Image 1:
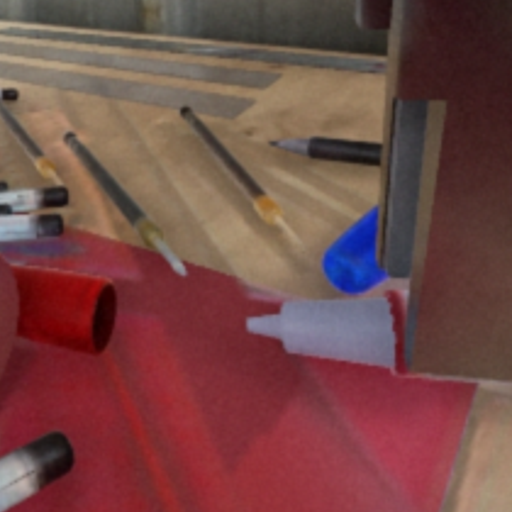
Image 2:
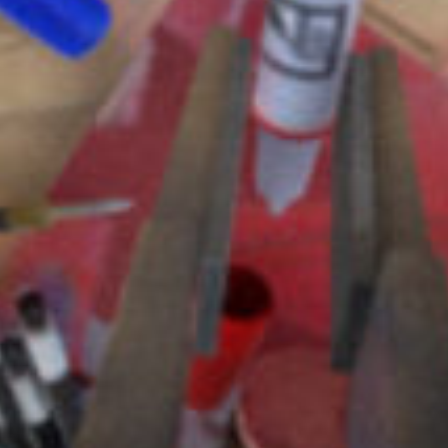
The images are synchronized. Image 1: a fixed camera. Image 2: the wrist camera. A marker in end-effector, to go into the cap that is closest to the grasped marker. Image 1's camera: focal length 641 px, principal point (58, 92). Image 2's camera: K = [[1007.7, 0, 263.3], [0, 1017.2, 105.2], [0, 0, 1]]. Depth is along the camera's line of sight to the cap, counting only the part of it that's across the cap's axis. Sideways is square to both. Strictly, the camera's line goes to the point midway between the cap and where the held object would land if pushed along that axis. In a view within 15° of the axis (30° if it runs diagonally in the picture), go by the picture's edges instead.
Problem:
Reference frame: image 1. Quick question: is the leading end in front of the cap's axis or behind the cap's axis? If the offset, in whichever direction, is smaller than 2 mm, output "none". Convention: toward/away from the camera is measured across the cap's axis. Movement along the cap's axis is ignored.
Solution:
In front

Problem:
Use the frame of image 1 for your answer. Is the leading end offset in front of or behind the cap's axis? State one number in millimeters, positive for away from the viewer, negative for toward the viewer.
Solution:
-3

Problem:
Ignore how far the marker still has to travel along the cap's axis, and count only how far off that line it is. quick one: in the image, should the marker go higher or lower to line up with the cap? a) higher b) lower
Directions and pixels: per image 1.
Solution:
b

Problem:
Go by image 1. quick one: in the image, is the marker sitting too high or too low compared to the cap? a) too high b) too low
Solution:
a

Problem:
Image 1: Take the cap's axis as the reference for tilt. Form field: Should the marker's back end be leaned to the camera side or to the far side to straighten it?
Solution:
The back end should be leaned 4° to the camera side.

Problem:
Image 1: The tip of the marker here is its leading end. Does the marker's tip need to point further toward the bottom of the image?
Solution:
No

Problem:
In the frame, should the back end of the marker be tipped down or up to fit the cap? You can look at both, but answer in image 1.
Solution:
down
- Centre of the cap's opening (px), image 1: (104, 317)
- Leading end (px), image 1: (247, 324)
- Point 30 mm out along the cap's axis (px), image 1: (249, 347)
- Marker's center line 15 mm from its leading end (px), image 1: (332, 329)
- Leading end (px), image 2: (275, 211)
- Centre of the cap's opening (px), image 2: (238, 292)
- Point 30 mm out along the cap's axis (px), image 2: (280, 191)
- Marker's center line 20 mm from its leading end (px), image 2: (291, 132)
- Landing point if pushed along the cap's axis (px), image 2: (234, 311)
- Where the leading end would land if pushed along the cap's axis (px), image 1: (102, 296)

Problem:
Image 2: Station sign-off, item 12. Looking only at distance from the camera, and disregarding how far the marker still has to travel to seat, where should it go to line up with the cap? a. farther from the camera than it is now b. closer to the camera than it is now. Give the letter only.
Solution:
a

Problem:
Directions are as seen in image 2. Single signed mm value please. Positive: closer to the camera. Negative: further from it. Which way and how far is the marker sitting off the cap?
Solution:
5
